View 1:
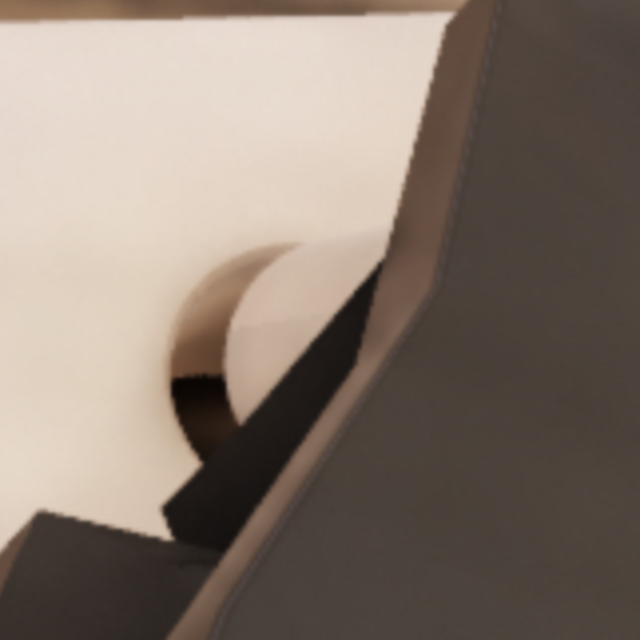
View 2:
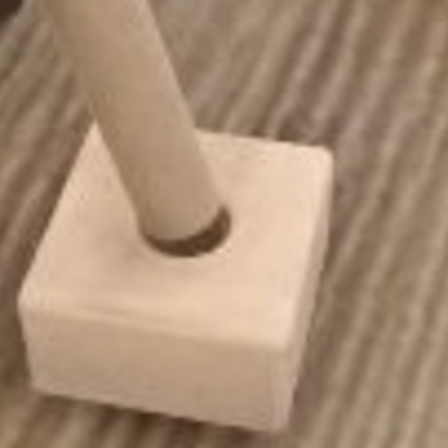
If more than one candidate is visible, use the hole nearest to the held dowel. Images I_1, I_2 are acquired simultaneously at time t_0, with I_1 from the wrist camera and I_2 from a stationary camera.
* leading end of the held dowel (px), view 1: [345, 366]
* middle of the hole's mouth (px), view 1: [308, 377]
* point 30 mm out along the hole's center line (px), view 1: [575, 51]
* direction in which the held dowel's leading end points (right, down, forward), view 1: [-0.33, -0.02, 0.94]
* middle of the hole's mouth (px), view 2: [185, 220]
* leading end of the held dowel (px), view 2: [180, 210]
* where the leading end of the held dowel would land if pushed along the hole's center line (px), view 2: [180, 225]
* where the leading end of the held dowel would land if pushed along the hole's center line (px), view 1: [330, 384]
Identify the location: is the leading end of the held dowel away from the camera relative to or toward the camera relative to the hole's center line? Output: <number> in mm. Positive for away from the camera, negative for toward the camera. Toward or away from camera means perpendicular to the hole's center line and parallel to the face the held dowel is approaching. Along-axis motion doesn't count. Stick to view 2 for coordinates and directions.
-0.7
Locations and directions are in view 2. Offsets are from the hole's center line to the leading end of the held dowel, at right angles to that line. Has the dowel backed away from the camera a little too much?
No
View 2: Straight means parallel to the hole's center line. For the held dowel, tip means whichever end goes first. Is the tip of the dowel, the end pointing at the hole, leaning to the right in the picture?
Yes
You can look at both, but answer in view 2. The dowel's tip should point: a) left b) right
a
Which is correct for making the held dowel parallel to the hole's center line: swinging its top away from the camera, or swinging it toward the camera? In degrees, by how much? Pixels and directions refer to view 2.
toward, 2 degrees
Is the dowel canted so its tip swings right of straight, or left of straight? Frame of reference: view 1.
Left
